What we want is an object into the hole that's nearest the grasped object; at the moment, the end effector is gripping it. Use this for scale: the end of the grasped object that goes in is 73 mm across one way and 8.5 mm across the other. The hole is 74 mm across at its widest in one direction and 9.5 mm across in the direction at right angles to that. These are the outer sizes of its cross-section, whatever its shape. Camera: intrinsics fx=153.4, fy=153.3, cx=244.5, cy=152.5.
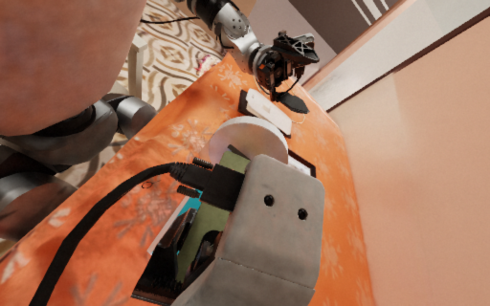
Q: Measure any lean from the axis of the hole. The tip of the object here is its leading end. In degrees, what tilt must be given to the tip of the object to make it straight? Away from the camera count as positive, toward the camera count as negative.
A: +10.9°
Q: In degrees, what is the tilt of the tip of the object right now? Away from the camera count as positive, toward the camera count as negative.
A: -10.9°
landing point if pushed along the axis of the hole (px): (247, 157)
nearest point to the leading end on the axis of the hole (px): (246, 161)
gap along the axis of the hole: 5.7 mm
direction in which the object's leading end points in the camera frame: [0.24, -0.73, 0.65]
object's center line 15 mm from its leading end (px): (244, 167)
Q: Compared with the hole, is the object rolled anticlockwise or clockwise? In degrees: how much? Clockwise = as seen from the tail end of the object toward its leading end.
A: 14.9° anticlockwise
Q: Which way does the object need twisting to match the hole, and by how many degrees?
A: Clockwise, 14.9°
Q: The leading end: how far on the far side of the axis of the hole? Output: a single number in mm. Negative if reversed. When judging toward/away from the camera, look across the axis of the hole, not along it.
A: -3.9
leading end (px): (246, 160)
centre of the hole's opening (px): (246, 159)
